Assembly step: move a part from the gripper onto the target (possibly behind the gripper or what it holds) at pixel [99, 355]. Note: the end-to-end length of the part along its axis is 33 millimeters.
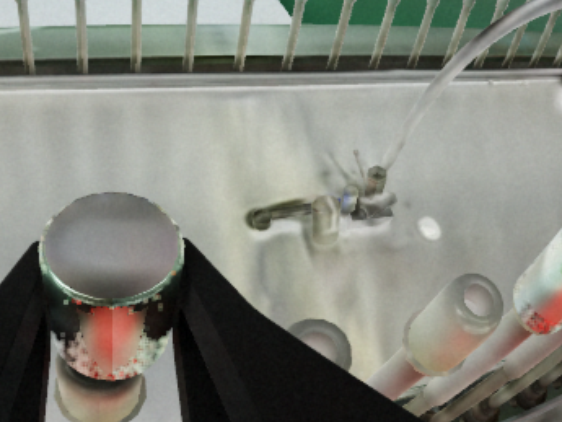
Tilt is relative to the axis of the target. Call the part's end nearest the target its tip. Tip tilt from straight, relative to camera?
4° toward the camera.
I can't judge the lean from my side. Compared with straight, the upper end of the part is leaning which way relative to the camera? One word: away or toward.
away
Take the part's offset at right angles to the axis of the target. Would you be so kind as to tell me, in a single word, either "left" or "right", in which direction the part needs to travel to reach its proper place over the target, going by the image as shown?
left
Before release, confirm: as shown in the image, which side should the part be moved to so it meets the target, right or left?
Left
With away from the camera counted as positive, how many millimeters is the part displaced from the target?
4.7 mm
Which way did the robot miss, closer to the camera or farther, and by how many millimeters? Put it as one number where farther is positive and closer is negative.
+4.7 mm
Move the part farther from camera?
No
